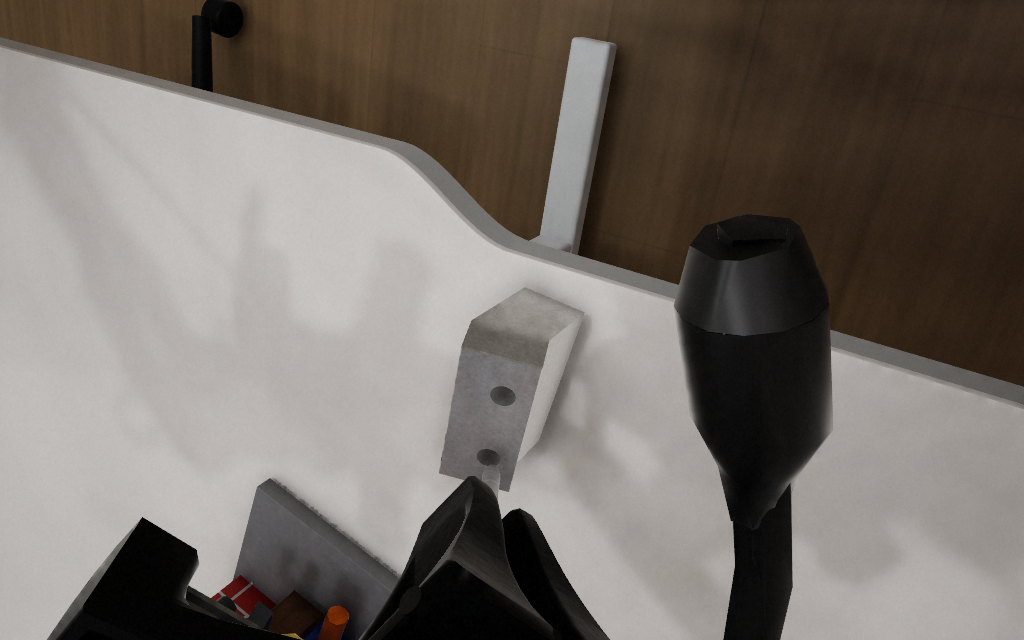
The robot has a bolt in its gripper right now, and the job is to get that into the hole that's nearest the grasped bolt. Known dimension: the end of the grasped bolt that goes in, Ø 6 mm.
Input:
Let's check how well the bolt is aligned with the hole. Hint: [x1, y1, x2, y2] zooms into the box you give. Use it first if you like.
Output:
[450, 420, 550, 520]
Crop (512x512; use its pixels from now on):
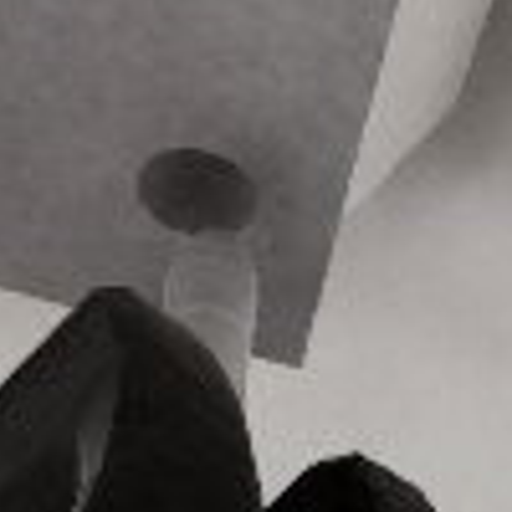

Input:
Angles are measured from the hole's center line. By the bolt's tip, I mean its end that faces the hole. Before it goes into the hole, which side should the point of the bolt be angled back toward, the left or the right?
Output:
It should be angled back toward the right.

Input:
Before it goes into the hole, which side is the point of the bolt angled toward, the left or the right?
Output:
It's angled toward the left.

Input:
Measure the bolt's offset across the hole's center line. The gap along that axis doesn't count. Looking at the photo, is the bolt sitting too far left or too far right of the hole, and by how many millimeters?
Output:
Too far right, 2.2 mm

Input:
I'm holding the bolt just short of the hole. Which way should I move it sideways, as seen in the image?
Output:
Left.

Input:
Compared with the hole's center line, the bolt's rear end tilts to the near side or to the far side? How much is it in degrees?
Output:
9° to the near side

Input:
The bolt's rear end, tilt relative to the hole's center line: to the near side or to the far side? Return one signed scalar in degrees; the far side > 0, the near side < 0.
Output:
-9
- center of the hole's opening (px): [196, 193]
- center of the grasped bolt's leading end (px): [217, 241]
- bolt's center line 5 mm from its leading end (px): [211, 291]
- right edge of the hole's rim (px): [256, 210]
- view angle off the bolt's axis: 40°
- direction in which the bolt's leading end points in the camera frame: [0.06, -0.48, 0.88]
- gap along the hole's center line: 3.6 mm
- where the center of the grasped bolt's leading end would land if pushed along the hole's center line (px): [228, 202]
